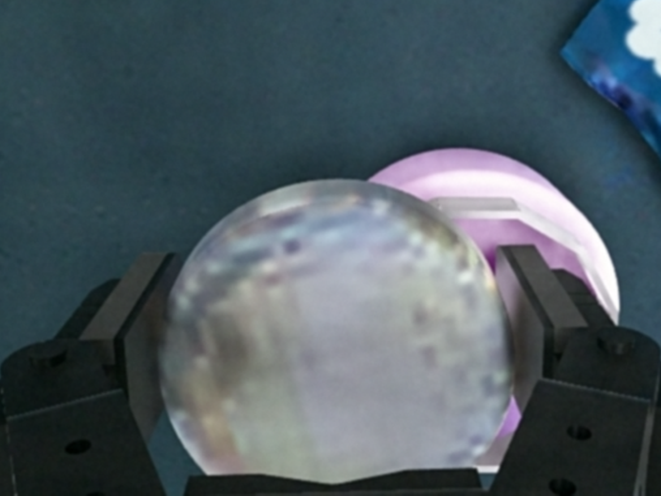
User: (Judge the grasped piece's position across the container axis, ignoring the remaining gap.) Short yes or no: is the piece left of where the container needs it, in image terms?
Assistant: Yes

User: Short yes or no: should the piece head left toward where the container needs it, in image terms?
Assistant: No

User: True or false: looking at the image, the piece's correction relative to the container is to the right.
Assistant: True

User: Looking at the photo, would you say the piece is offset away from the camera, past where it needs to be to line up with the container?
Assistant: No

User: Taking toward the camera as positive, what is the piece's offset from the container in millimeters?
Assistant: 8 mm

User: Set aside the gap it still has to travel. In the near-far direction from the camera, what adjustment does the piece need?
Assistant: Move it farther from the camera.
